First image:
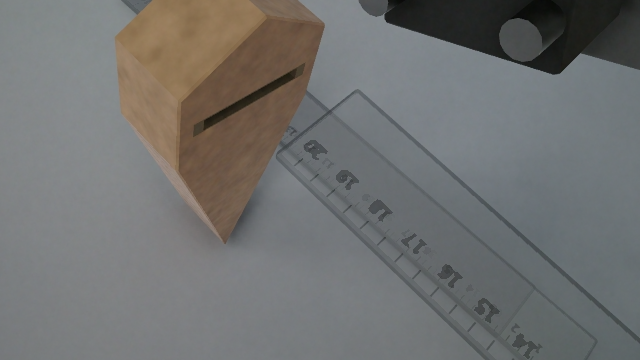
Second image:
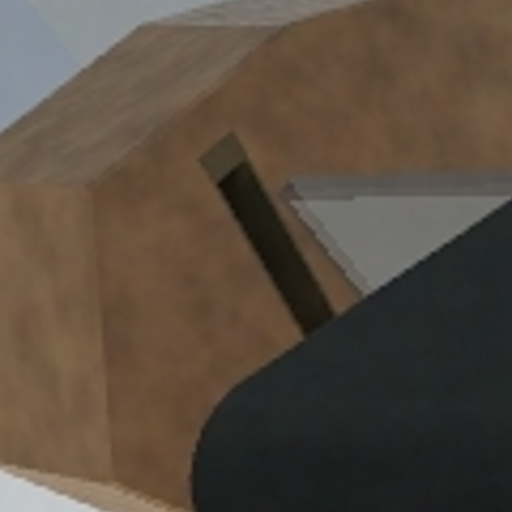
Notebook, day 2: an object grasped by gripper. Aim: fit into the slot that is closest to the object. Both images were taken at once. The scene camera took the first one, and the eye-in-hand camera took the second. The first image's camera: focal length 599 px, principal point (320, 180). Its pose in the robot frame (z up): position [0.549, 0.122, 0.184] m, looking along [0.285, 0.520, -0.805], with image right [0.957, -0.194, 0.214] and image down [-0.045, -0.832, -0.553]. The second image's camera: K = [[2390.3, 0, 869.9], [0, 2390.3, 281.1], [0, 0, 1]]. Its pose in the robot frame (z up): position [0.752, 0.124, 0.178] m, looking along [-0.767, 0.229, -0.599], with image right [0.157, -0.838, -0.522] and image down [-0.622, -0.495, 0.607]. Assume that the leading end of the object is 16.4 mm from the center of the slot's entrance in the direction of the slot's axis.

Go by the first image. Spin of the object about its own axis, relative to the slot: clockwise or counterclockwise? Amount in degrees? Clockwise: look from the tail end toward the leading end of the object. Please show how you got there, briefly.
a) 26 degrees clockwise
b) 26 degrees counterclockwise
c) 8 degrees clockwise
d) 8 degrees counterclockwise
Across its leading end, its midline runs from (274, 155) to (356, 89)
Matched to the slot, that would run from (275, 151) to (354, 94)
So it's rolled about 8° counterclockwise
=> d
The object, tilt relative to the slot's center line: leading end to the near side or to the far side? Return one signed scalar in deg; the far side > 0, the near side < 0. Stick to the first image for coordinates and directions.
-4
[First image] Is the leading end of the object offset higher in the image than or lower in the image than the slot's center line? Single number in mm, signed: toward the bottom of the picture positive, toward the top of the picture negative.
-6.5
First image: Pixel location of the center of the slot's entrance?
(252, 97)
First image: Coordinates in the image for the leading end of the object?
(317, 121)
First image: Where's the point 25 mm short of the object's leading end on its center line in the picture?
(396, 194)
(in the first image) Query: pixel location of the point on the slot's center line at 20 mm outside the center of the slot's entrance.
(309, 152)
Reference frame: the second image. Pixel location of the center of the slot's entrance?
(307, 303)
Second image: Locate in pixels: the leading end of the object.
(371, 301)
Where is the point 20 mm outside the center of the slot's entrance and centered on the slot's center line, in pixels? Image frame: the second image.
(456, 320)
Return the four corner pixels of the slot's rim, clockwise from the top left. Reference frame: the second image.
(216, 183), (245, 158), (391, 413), (365, 439)
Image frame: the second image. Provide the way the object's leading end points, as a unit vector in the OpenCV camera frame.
[-0.79, -0.01, 0.61]
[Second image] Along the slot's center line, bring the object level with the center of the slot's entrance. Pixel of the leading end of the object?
(250, 288)
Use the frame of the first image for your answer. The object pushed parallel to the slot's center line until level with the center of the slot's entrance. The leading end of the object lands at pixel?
(269, 77)
